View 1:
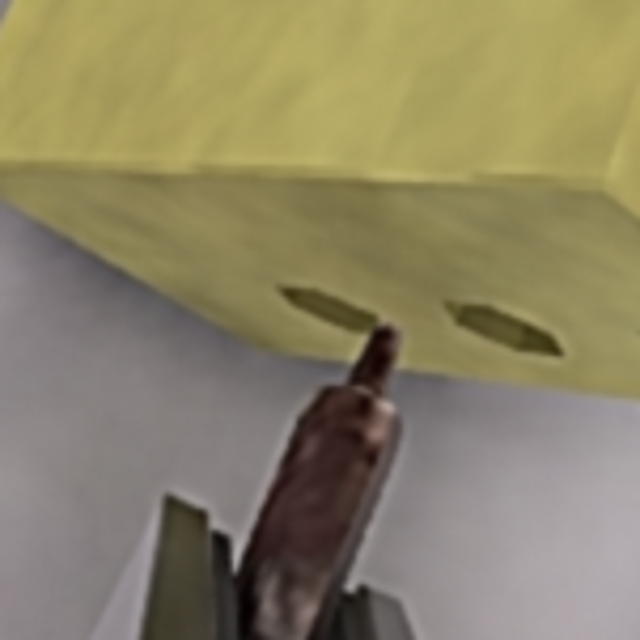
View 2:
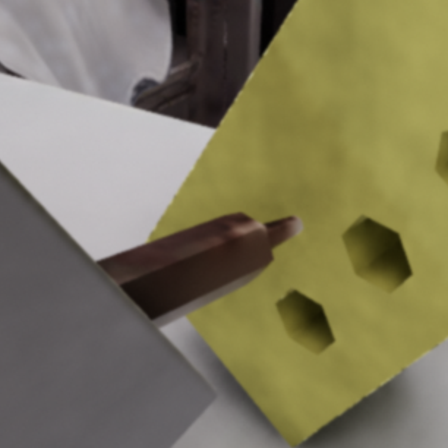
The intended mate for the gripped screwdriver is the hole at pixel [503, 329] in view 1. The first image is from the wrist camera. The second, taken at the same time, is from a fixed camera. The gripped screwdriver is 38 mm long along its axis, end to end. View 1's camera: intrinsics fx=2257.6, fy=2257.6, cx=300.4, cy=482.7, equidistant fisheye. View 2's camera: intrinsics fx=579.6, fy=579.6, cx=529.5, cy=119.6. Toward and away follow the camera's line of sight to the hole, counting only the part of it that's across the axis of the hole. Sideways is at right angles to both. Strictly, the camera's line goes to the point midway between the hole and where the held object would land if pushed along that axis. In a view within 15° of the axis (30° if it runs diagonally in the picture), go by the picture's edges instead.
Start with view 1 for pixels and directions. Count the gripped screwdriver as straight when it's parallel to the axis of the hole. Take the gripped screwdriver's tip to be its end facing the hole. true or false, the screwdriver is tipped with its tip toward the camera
false
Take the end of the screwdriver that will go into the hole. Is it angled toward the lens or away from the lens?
Away from the lens
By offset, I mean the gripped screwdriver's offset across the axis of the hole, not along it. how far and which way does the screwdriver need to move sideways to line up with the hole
8.5 mm right
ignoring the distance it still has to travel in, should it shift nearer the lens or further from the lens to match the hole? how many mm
further from the lens, 4.6 mm
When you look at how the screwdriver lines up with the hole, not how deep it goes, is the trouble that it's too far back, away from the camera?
No
